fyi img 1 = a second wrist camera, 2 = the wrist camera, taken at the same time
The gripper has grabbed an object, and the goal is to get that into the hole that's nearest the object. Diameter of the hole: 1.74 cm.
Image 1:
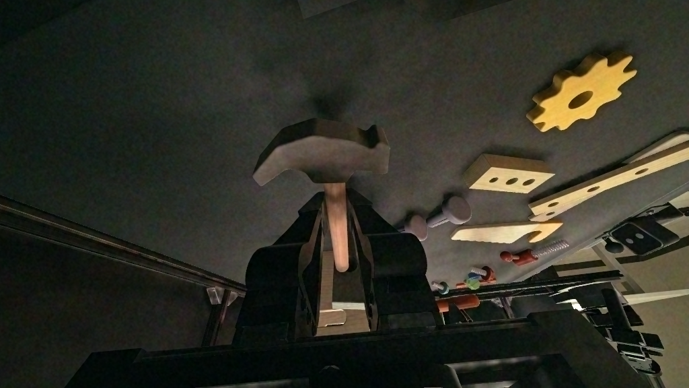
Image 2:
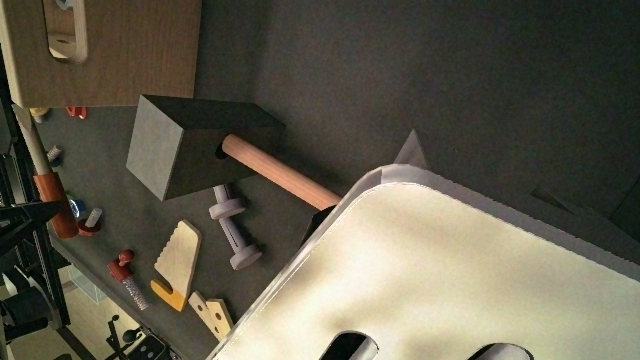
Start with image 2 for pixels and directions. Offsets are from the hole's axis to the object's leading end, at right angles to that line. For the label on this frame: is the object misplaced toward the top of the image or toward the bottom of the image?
Top
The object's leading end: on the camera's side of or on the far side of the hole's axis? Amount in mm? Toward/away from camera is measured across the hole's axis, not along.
Camera's side, 7.5 mm
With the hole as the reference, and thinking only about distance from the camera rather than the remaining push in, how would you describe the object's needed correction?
Further from the camera
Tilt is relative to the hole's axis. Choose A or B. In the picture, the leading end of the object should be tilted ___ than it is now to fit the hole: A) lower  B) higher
B
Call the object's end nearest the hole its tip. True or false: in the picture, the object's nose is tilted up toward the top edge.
False
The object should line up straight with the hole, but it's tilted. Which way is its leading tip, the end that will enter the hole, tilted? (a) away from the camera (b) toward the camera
b
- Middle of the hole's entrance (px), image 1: [349, 263]
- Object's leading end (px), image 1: [342, 266]
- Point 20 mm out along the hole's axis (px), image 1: [350, 256]
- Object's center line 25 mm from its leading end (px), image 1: [341, 254]
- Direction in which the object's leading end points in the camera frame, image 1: [0.03, 0.69, 0.72]
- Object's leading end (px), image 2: [228, 142]
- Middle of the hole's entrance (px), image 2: [225, 148]
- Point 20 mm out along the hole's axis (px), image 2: [246, 165]
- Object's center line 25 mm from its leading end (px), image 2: [259, 160]
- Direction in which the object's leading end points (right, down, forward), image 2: [-0.85, -0.49, 0.18]
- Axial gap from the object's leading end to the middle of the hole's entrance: 3.0 mm
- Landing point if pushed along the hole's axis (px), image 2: [225, 139]
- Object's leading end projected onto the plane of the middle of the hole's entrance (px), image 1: [342, 267]
